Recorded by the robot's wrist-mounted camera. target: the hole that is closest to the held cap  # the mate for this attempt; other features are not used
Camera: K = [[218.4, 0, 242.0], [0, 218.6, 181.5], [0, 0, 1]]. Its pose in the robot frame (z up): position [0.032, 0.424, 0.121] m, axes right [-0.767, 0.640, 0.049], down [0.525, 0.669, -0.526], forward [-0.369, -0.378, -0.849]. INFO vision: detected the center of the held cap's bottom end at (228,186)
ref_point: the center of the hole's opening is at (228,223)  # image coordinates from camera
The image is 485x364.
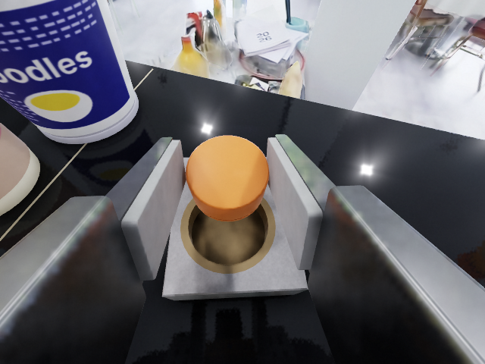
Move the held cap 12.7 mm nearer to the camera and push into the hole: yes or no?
No. Tilt the held cap's upper end 8 degrees further from the camera, pivoting on its leading end. Then make that move, and push it straight in.
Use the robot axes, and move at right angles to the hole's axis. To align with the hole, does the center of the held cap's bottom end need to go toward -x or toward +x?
+x
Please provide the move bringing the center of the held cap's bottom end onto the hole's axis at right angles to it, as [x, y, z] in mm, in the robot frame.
[7.8, 10.0, 0.0]
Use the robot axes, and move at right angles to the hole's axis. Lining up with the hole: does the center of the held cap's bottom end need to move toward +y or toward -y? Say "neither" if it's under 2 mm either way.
+y
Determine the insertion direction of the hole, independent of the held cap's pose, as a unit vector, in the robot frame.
[0.00, 0.00, -1.00]
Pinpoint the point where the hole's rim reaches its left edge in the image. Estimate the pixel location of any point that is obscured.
(188,224)
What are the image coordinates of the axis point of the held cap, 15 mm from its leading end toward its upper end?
(227,171)
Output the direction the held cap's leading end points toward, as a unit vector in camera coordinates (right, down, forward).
[-0.05, 0.40, 0.92]
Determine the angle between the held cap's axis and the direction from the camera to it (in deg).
22 degrees
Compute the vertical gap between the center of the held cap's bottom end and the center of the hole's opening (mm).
12.3 mm
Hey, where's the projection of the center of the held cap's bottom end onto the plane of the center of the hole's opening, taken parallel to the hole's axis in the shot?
(228,199)
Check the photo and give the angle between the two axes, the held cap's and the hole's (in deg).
8 degrees
